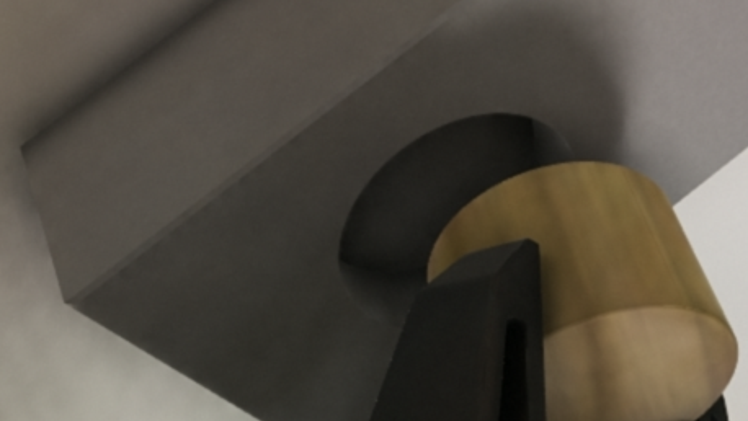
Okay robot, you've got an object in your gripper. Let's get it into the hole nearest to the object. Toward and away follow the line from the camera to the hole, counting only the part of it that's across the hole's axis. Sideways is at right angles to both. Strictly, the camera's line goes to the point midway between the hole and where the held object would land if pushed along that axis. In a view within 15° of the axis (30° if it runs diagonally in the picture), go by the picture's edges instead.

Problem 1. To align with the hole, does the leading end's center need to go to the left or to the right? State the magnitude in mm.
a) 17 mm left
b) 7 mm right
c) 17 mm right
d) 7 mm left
d
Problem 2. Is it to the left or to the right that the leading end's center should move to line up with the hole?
Left
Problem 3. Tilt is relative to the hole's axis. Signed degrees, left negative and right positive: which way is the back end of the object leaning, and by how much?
-15°
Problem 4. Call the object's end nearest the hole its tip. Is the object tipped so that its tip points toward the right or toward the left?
Its tip points toward the right.
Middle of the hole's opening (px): (466, 228)
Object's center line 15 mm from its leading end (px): (588, 351)
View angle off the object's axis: 51 degrees
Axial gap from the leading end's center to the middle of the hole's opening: 12 mm
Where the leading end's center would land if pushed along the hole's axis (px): (508, 199)
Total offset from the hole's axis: 7 mm
